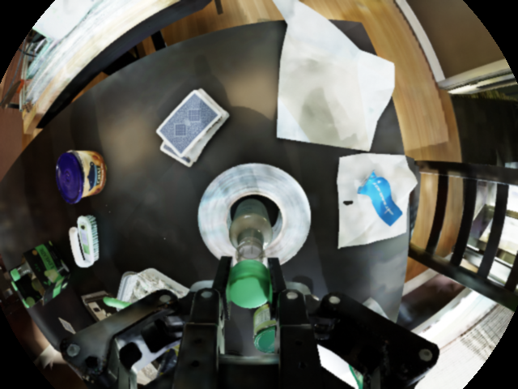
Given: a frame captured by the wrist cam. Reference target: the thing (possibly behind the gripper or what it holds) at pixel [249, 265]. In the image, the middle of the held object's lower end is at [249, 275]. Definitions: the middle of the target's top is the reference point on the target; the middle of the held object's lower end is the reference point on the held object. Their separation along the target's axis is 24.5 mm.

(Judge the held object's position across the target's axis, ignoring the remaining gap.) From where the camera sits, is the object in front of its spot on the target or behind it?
in front
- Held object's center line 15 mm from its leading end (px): [249, 289]
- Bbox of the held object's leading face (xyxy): [230, 259, 269, 290]
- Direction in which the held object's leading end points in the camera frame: [-0.04, -0.17, 0.98]
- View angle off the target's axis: 30°
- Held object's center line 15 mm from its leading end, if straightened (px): [249, 289]
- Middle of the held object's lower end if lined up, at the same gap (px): [249, 282]
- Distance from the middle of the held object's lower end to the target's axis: 6 mm
